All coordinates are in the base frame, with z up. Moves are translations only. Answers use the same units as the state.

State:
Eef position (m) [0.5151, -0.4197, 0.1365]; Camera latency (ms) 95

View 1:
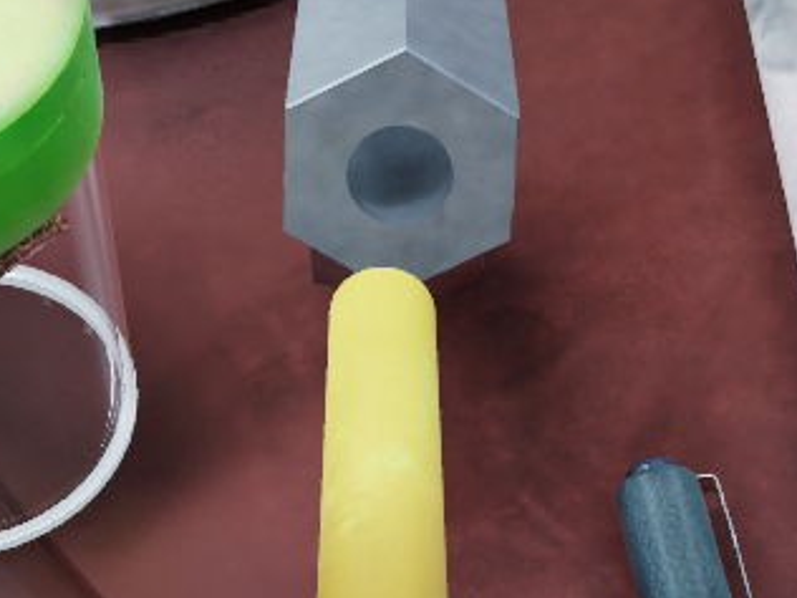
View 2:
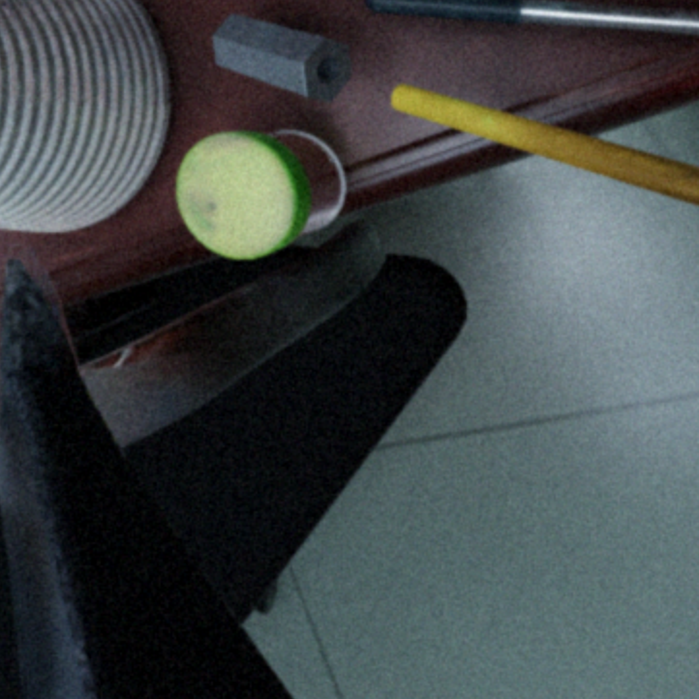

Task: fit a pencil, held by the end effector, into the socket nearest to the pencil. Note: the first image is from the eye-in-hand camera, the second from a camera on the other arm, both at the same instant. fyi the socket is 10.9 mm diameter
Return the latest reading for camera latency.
95 ms
